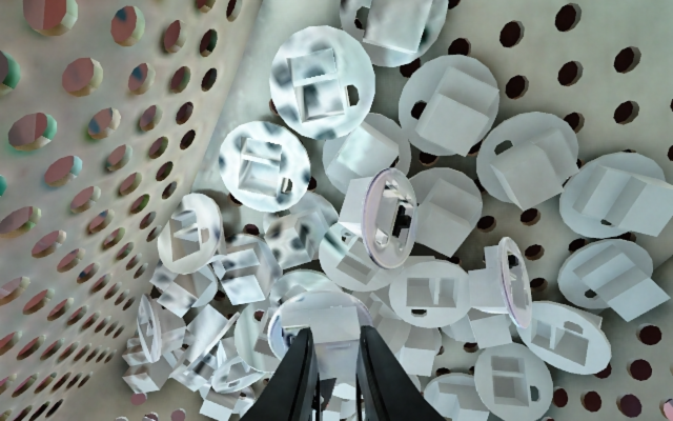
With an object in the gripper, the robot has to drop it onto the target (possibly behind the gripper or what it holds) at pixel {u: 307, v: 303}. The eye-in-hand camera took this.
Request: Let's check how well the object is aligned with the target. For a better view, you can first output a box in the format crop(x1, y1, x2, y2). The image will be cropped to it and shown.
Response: crop(160, 101, 480, 421)
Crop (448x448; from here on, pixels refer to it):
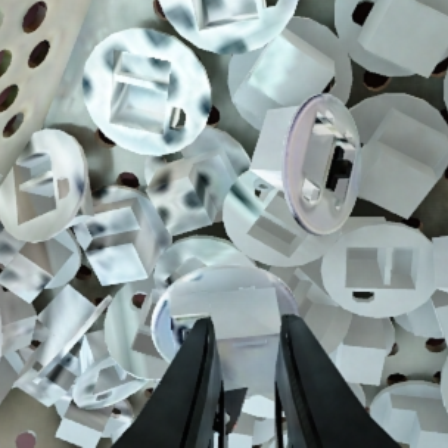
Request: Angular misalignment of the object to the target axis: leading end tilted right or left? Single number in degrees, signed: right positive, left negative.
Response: -11.4
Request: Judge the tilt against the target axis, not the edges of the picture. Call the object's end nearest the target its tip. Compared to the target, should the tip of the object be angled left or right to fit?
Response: Right.
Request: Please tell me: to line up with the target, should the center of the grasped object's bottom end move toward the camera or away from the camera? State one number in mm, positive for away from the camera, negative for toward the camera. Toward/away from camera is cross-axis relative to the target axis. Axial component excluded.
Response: 17.8
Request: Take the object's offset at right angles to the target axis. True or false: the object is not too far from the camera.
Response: True
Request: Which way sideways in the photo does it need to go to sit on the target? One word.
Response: left
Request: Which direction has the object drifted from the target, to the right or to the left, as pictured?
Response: It has drifted to the right.
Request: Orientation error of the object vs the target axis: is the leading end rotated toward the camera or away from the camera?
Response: Away
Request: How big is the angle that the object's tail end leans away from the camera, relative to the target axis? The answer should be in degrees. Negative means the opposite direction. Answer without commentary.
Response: -4.0
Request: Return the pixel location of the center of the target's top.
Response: [207, 283]
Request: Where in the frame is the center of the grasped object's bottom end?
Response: [226, 318]
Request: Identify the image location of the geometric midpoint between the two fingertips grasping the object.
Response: [245, 343]
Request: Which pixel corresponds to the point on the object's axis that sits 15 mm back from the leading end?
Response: [230, 373]
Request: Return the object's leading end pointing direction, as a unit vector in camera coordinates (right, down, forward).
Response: [-0.10, -0.39, 0.91]
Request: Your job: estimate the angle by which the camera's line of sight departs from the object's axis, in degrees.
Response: 43.4 degrees
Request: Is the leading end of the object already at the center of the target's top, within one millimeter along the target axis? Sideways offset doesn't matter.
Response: No
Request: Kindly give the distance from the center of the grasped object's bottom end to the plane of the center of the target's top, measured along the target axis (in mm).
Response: 29.0 mm
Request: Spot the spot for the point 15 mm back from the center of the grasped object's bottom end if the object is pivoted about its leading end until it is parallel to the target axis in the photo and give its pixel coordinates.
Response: [214, 374]
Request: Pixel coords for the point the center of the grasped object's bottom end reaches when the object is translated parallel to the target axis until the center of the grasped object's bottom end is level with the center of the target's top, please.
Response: [241, 243]
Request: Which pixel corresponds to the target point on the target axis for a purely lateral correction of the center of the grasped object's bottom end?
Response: [184, 363]
